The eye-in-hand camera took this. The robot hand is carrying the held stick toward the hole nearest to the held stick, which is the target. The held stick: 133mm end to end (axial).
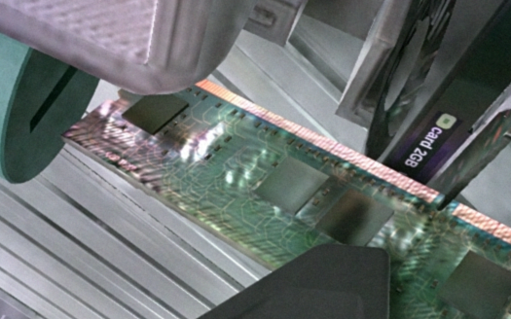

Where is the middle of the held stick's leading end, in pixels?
(113, 96)

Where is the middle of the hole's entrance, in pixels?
(68, 74)

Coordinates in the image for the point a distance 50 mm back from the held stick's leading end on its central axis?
(297, 199)

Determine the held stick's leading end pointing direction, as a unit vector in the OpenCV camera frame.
[-0.76, -0.44, 0.48]

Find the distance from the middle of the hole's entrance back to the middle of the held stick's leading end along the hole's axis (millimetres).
11.1 mm

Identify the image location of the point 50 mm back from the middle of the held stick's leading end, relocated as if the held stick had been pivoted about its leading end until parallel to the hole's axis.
(322, 192)

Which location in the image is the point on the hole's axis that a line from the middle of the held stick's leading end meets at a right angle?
(114, 95)

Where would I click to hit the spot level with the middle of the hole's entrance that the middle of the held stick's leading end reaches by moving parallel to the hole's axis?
(68, 76)

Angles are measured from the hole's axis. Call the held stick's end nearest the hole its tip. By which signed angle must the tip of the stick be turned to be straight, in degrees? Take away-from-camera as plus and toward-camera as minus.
-26°

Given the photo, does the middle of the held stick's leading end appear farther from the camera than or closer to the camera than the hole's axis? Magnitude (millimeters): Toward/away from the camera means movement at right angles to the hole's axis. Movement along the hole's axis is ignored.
closer, 0.1 mm
